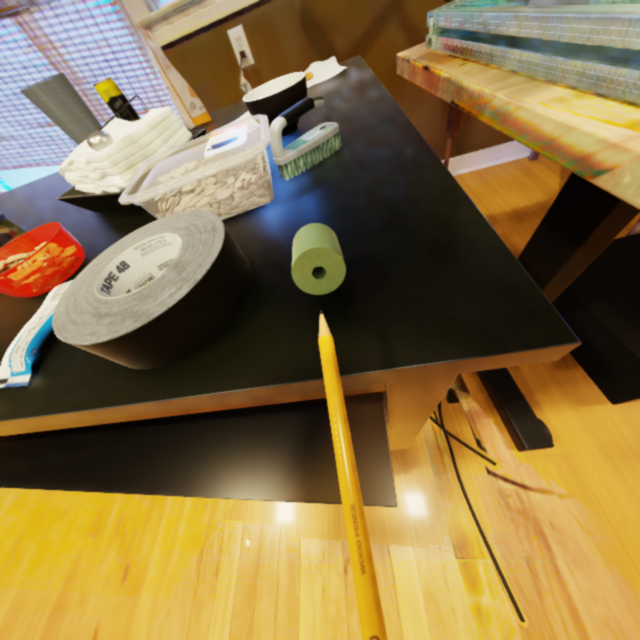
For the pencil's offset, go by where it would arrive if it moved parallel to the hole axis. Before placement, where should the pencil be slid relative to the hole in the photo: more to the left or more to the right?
It should be slid more to the right.

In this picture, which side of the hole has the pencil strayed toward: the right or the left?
It has strayed toward the left.

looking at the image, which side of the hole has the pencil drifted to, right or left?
left

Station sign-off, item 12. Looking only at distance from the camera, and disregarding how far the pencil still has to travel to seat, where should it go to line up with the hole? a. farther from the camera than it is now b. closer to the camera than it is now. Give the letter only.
b

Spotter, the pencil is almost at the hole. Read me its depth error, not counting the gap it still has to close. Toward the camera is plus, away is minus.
-3.9 mm

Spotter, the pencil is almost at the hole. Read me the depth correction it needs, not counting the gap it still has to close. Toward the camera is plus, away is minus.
+3.9 mm

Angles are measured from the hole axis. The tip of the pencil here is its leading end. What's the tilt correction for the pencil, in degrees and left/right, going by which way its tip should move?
2° right

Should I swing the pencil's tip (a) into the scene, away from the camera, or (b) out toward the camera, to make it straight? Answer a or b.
a
